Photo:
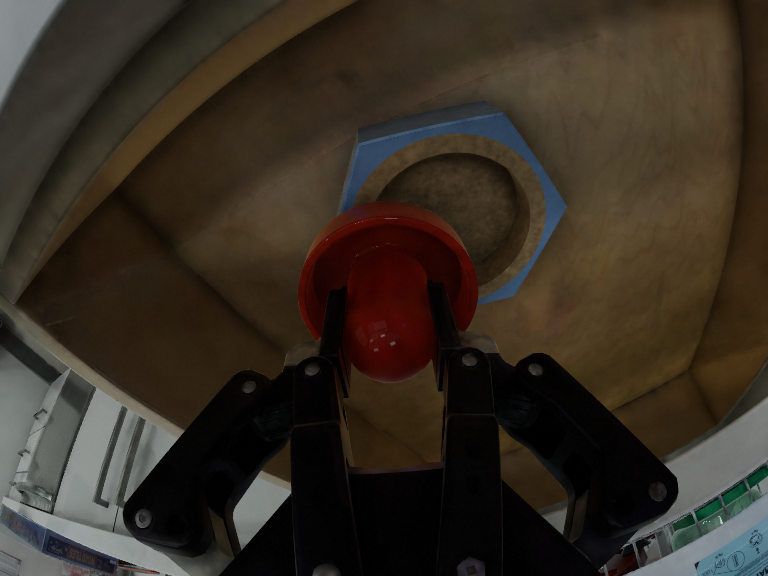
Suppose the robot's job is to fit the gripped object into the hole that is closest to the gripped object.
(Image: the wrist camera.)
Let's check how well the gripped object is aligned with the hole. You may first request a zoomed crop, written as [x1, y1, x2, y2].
[190, 40, 620, 470]
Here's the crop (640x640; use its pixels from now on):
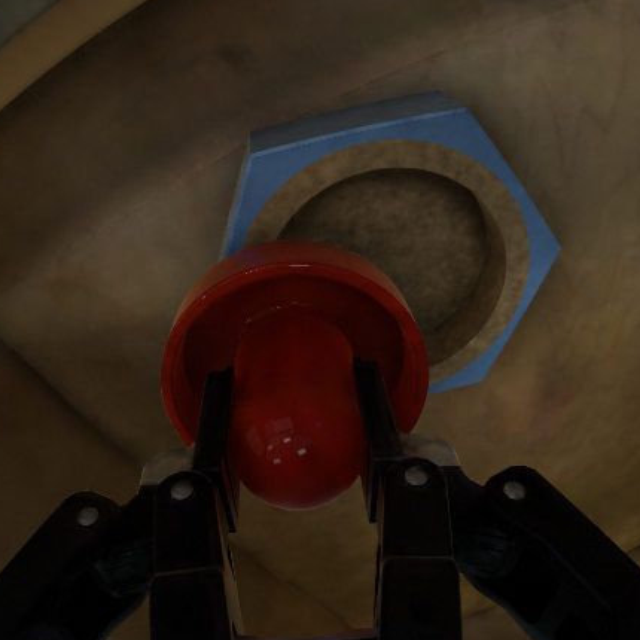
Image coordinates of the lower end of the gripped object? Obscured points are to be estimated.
(293, 356)
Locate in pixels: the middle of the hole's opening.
(390, 286)
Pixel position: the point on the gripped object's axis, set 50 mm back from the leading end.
(299, 468)
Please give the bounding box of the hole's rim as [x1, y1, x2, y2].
[263, 167, 506, 380]
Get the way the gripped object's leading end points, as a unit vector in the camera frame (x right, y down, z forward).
[-0.02, -0.52, 0.85]
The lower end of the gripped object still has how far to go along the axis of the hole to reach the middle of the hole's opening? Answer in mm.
8.5 mm
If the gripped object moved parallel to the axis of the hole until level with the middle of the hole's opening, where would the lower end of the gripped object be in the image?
(292, 339)
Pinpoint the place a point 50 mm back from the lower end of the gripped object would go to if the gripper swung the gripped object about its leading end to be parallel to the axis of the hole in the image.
(308, 491)
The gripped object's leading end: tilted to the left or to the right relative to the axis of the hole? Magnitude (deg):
0 degrees
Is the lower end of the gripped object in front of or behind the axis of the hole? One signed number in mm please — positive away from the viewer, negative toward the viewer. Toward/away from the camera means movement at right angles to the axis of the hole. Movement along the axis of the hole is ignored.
10.6
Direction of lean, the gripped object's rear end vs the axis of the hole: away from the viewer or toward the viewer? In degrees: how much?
toward, 10 degrees
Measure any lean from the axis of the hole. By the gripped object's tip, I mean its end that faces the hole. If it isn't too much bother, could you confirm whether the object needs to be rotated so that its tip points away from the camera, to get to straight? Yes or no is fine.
No
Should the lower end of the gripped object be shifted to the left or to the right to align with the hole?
right
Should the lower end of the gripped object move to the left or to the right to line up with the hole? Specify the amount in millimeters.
right, 33.1 mm
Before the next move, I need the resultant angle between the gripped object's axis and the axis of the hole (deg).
10 degrees
